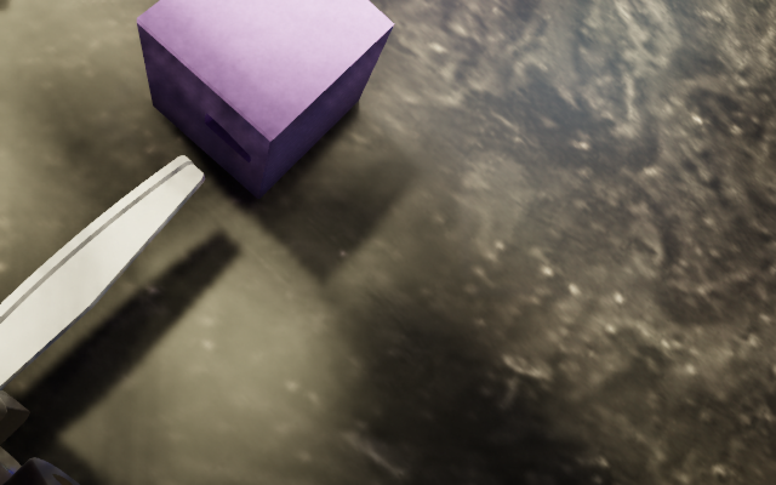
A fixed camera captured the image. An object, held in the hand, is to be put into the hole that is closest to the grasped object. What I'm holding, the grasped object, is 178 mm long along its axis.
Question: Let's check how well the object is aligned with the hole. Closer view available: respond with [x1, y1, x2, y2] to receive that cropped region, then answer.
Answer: [10, 40, 280, 310]
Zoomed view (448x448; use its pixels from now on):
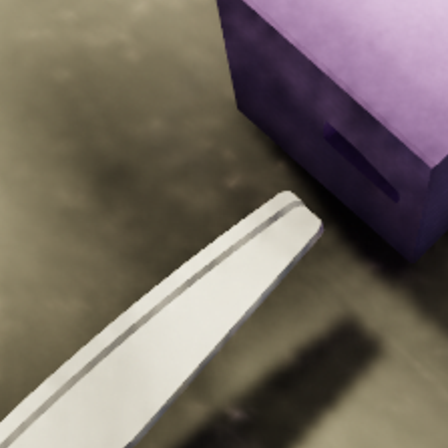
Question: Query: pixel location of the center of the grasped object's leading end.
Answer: x=306, y=208
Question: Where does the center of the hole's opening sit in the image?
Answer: x=361, y=162
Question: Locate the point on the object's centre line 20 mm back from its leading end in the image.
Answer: x=188, y=317
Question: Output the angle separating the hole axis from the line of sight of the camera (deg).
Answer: 72
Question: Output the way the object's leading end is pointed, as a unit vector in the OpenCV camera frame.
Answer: [0.64, -0.71, 0.29]
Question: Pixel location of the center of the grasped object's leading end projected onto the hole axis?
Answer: x=309, y=210
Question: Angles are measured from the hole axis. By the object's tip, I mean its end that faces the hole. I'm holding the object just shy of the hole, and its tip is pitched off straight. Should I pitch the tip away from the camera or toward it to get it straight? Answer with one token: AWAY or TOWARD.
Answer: AWAY
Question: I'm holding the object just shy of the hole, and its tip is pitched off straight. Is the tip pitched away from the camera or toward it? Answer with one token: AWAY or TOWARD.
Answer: TOWARD
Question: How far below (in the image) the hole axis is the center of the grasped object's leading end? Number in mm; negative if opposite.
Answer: 0
